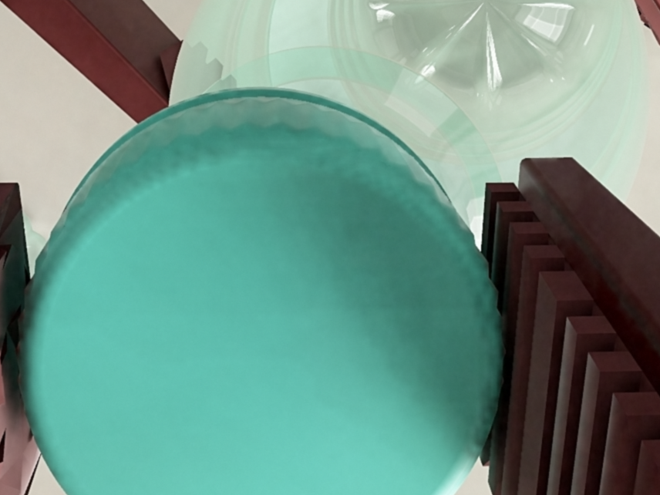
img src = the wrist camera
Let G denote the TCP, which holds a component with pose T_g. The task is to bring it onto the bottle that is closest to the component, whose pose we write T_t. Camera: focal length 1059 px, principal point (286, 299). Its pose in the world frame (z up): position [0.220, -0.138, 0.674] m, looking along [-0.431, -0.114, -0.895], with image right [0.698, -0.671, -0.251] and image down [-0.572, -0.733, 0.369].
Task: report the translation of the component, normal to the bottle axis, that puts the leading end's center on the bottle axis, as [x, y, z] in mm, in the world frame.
[1.5, -0.8, 0.0]
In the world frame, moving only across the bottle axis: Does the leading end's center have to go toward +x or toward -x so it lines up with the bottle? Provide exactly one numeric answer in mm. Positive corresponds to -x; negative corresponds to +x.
-1.5
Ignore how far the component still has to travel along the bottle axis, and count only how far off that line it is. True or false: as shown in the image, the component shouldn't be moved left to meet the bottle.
True
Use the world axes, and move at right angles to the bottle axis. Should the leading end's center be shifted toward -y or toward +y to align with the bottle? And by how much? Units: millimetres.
0.8 mm -y
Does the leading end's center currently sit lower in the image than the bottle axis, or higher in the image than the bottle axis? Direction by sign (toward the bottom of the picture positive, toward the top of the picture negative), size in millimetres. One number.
+0.5
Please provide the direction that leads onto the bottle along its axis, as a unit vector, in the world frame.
[0.00, 0.00, -1.00]
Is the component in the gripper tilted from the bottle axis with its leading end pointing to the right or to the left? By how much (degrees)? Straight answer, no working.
16 degrees left
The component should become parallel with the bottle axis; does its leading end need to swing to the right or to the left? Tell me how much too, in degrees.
16 degrees right
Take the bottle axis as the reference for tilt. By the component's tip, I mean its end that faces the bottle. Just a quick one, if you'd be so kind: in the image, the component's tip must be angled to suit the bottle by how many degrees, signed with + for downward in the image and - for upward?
-5°
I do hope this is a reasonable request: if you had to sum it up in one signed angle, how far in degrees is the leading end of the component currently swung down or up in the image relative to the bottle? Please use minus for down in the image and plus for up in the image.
-5°
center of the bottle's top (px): (323, 234)
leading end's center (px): (260, 298)
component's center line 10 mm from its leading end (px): (261, 340)
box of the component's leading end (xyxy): [50, 86, 467, 485]
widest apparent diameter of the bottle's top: 368 px
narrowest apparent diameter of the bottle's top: 338 px
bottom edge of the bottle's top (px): (320, 397)
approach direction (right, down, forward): [0.25, -0.37, 0.89]
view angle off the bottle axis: 22 degrees
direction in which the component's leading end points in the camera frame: [-0.03, -0.30, 0.95]
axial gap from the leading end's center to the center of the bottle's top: 15.2 mm
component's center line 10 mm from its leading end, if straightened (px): (222, 349)
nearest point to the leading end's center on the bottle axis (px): (280, 294)
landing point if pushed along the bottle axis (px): (305, 237)
